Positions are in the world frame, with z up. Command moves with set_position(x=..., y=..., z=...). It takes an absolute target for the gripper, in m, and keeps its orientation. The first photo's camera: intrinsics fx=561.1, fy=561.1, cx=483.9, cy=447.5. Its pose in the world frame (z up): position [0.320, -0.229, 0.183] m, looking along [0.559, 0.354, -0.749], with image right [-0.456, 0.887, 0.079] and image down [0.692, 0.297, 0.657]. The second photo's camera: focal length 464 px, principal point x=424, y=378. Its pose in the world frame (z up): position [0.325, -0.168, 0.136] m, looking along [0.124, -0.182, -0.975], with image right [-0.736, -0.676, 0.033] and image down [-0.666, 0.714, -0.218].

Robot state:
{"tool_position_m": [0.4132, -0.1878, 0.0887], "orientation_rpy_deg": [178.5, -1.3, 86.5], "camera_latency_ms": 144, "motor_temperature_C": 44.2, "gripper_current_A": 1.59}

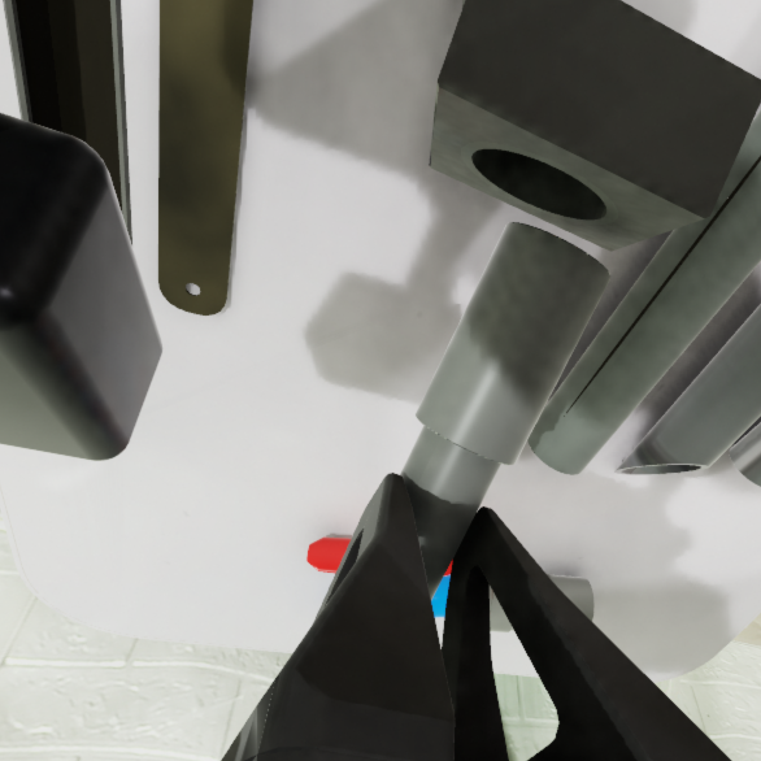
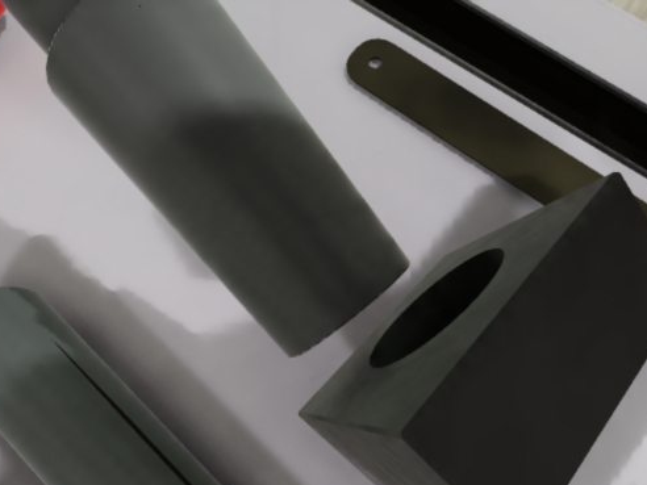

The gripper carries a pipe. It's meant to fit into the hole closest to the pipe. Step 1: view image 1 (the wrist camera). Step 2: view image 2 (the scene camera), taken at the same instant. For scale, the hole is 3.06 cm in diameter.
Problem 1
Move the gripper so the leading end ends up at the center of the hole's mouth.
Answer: set_position(x=0.4035, y=-0.1986, z=0.0873)
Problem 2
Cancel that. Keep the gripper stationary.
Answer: set_position(x=0.4132, y=-0.1878, z=0.0887)
